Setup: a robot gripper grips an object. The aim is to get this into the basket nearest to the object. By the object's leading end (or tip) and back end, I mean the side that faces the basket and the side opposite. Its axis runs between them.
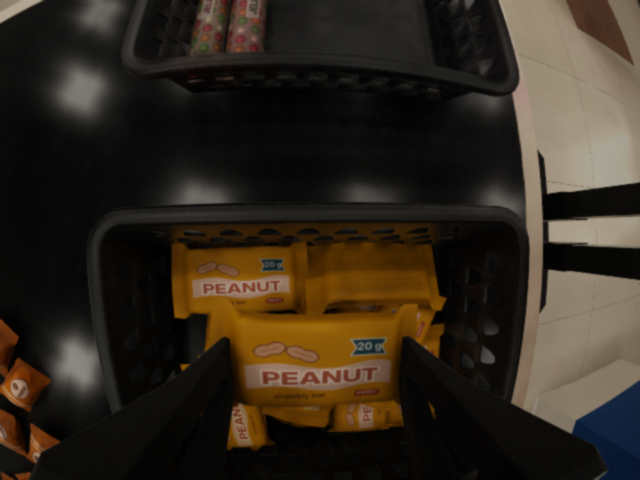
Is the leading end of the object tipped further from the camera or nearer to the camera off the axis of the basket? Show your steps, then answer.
Leading end at x=316, y=354
10 mm back along its center line: x=317, y=366
If it were straight, that would be at x=318, y=365
The difference has a component of 1.1 px further from the camera
At about 2.63 px/mm, that's 1.1 / 2.63 = 0.4 mm
Its back end leans asin(0.4 / 10) = 2° that way, so its leading end points nearer to the camera
Answer: Nearer

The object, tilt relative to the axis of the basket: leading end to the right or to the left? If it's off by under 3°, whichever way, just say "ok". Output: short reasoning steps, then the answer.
Leading end at x=316, y=354
10 mm back along its center line: x=317, y=366
If it were straight, that would be at x=318, y=365
The difference has a component of 1.1 px to the left
At about 2.97 px/mm, that's 1.1 / 2.97 = 0.4 mm
Its back end leans asin(0.4 / 10) = 2° that way, so its leading end points to the right
Answer: ok

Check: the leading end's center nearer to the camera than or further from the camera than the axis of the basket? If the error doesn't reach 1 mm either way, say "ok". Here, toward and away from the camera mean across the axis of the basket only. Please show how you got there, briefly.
Leading end at x=316, y=354, basket at x=323, y=396
Gap along the axis ≈ 6.2 mm
Pushed straight in, it lands at x=314, y=348
Its miss has a component of 48.7 px nearer to the camera
Scale that way ≈ 2.2 px/mm
Offset = 48.7 / 2.2 = 22.1 mm
Answer: Nearer
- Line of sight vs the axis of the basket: 31°
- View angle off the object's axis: 25°
